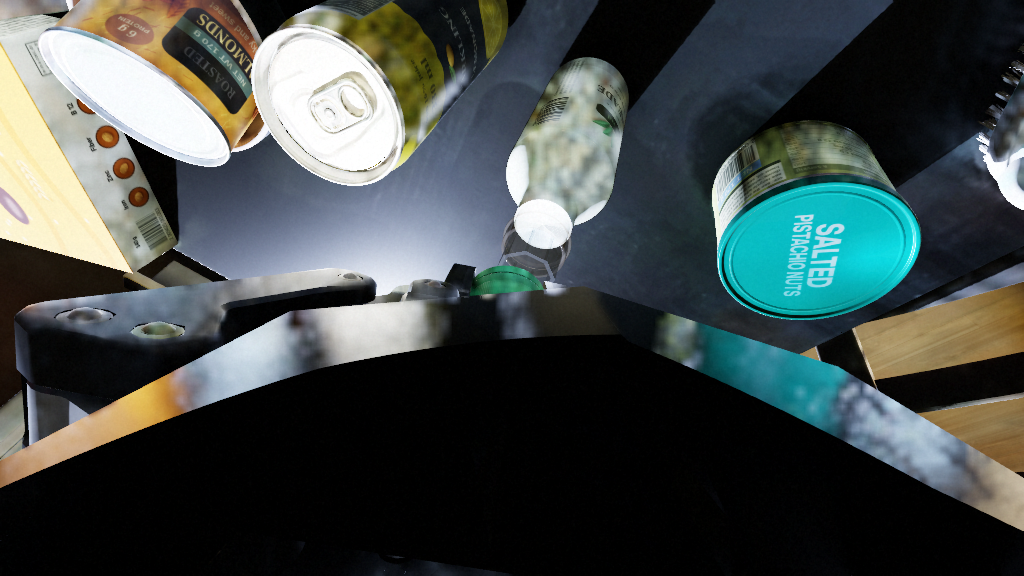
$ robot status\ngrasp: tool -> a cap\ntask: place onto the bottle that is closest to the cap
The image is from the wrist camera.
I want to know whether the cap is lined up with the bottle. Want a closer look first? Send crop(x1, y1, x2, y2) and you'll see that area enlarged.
crop(440, 200, 600, 360)
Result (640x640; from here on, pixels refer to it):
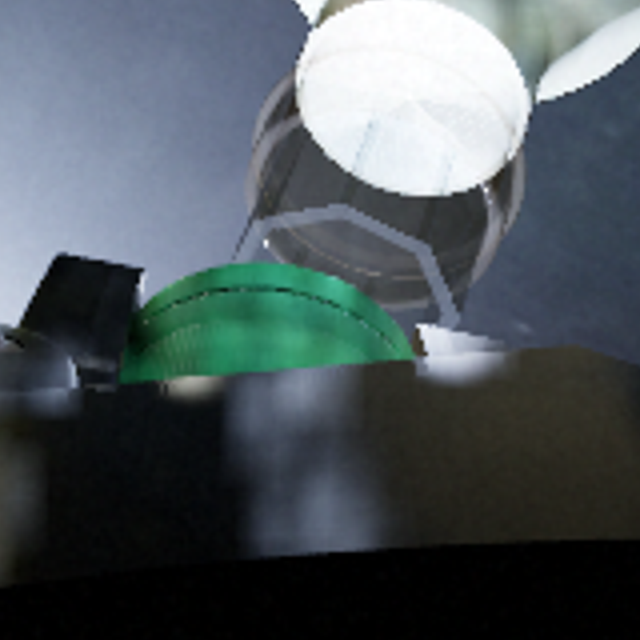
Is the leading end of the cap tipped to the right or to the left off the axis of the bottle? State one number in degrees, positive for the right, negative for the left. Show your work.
Leading end at [267, 383]
10 mm back along its center line: [256, 467]
If it were straight, that would be at [235, 470]
The difference has a component of 19.1 px to the right
At about 12.87 px/mm, that's 19.1 / 12.87 = 1.5 mm
Its back end leans asin(1.5 / 10) = 9° that way, so its leading end points to the left
Final answer: -9
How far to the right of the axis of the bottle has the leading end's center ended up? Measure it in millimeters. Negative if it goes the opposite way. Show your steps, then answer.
Leading end at [267, 383], bottle at [338, 298]
Gap along the axis ≈ 12.3 mm
Pushed straight on, it lands at [303, 287]
Its miss has a component of 37.1 px to the left
Scale that way ≈ 11.61 px/mm
Offset = 37.1 / 11.61 = 3.2 mm
Final answer: -3.2
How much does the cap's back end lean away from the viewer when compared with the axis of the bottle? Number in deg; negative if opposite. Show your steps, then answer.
If it were straight, the cap would be seen about 46° from end-on
It's seen about 41° from end-on
Its back end leans 46 - 41 = 5° toward the viewer, so its leading end points away from the viewer
Final answer: -5
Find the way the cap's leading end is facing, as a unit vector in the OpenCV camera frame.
[0.08, -0.63, 0.77]
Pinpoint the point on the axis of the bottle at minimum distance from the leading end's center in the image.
[304, 395]
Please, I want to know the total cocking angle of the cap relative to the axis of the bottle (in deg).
10 degrees
